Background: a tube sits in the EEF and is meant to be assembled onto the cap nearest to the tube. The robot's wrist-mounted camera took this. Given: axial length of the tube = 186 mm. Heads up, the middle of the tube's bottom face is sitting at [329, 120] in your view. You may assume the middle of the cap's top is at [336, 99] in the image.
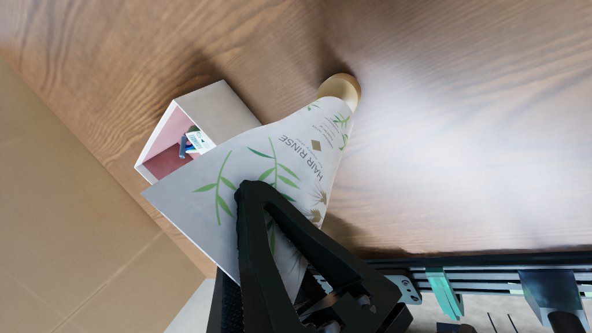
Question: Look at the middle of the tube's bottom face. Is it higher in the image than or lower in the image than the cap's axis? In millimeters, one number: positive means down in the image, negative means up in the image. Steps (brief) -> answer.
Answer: Leading end at [329, 120], cap at [336, 99]
Gap along the axis ≈ 33.5 mm
Pushed straight on, it lands at [338, 109]
Its miss has a component of 8.8 px down in the image
Scale that way ≈ 0.87 px/mm
Offset = 8.8 / 0.87 = 10.1 mm
Final answer: 10.1
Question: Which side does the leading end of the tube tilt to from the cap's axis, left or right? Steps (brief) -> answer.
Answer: Leading end at [329, 120]
50 mm back along its center line: [316, 137]
If it were straight, that would be at [313, 142]
The difference has a component of 2.6 px right
At about 1.13 px/mm, that's 2.6 / 1.13 = 2.3 mm
Its back end leans asin(2.3 / 50) = 3° that way, so its leading end points left
Final answer: left
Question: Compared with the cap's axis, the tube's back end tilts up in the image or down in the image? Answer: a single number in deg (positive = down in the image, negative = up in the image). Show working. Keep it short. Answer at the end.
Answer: Leading end at [329, 120]
50 mm back along its center line: [316, 137]
If it were straight, that would be at [313, 142]
The difference has a component of 5.2 px up in the image
At about 1.03 px/mm, that's 5.2 / 1.03 = 5.0 mm
Its back end leans asin(5.0 / 50) = 6° that way, so its leading end points down in the image
Final answer: -6
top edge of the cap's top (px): [338, 77]
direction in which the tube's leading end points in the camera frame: [0.35, -0.45, 0.82]
